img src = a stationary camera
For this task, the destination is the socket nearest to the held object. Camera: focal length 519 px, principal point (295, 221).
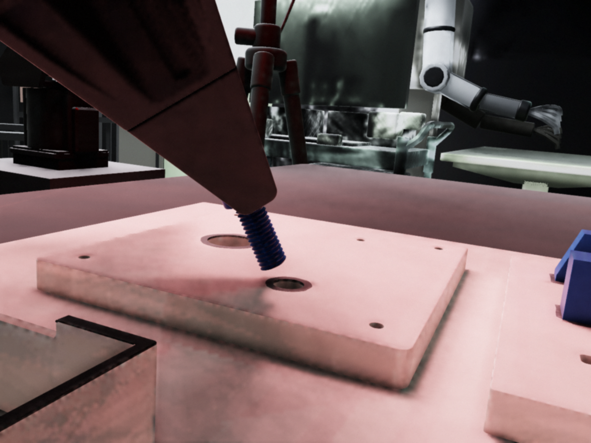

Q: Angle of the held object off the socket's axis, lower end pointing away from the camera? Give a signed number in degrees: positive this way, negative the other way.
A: 5
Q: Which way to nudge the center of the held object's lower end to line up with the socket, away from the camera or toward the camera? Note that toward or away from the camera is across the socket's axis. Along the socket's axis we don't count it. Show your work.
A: Lower end at (273, 263), socket at (288, 283)
Gap along the axis ≈ 4.4 mm
Pushed straight in, it lands at (272, 278)
Its miss has a component of 4.3 px away from the camera
Scale that way ≈ 1.11 px/mm
Offset = 4.3 / 1.11 = 3.9 mm
Answer: toward
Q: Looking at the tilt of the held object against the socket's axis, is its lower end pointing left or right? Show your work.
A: Lower end at (273, 263)
10 mm back along its center line: (260, 232)
If it were straight, that would be at (276, 229)
The difference has a component of 15.5 px left
At about 3.58 px/mm, that's 15.5 / 3.58 = 4.3 mm
Its rear end leans asin(4.3 / 10) = 25° that way, so its lower end points right
Answer: right
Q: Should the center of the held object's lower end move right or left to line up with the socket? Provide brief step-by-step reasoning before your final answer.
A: Lower end at (273, 263), socket at (288, 283)
Gap along the axis ≈ 4.4 mm
Pushed straight in, it lands at (272, 278)
Its miss has a component of 16.2 px left
Scale that way ≈ 3.55 px/mm
Offset = 16.2 / 3.55 = 4.6 mm
Answer: right
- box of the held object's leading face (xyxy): [260, 256, 286, 270]
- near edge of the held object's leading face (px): (273, 268)
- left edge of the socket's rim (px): (272, 282)
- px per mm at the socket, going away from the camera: 1.1
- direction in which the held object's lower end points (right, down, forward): [0.36, 0.89, 0.26]
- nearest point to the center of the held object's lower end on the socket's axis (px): (289, 268)
